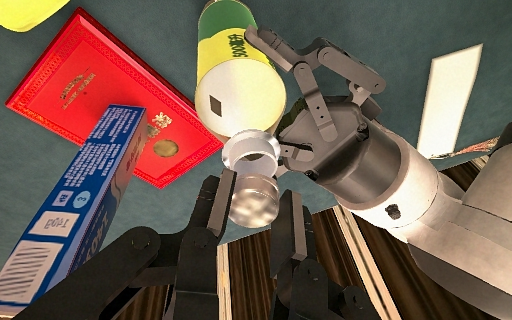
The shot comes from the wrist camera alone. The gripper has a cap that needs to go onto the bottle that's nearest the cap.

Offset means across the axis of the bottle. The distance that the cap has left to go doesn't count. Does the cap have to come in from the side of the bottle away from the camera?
Yes

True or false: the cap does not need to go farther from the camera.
True

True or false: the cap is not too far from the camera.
False

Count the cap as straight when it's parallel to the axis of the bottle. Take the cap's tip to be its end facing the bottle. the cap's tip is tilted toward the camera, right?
no

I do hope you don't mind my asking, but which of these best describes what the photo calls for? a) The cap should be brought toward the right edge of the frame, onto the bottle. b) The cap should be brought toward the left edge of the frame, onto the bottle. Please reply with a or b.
a

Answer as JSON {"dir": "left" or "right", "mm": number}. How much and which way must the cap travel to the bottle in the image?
{"dir": "right", "mm": 2.8}

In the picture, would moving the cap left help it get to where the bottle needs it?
No

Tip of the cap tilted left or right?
Right
